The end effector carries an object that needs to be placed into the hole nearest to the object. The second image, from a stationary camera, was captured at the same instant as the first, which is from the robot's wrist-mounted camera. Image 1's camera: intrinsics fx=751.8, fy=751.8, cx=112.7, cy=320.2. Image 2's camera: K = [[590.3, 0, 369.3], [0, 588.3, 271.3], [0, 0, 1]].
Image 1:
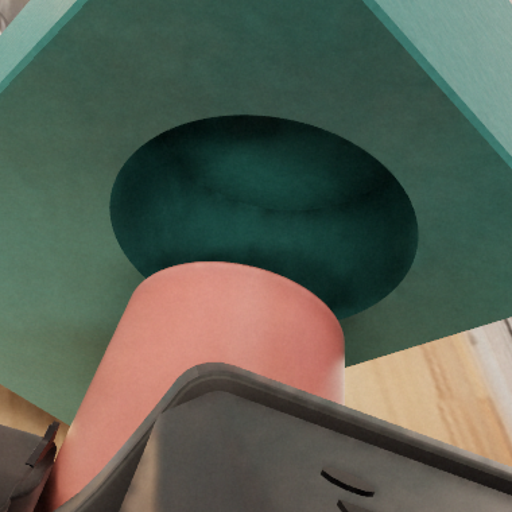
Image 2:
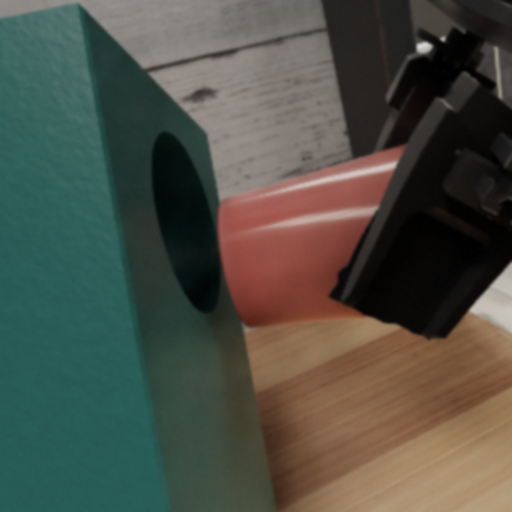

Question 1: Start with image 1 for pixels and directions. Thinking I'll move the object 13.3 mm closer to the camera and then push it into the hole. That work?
Yes. It's already straight, so go ahead.
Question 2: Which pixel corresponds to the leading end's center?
(233, 330)
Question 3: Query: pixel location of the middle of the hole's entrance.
(255, 237)
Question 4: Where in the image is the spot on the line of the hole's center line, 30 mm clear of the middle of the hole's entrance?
(215, 420)
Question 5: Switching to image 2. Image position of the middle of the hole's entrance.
(190, 223)
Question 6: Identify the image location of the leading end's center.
(237, 263)
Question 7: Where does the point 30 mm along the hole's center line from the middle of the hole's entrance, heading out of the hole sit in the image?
(315, 198)
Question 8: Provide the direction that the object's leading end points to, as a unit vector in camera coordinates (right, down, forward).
[-0.98, 0.19, 0.01]
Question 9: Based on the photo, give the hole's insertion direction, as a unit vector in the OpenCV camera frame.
[-0.98, 0.20, 0.01]
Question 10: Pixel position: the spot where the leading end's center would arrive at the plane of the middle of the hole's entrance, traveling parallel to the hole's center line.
(208, 269)
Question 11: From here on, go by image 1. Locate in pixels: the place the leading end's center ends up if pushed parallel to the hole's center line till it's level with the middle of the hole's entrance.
(241, 292)
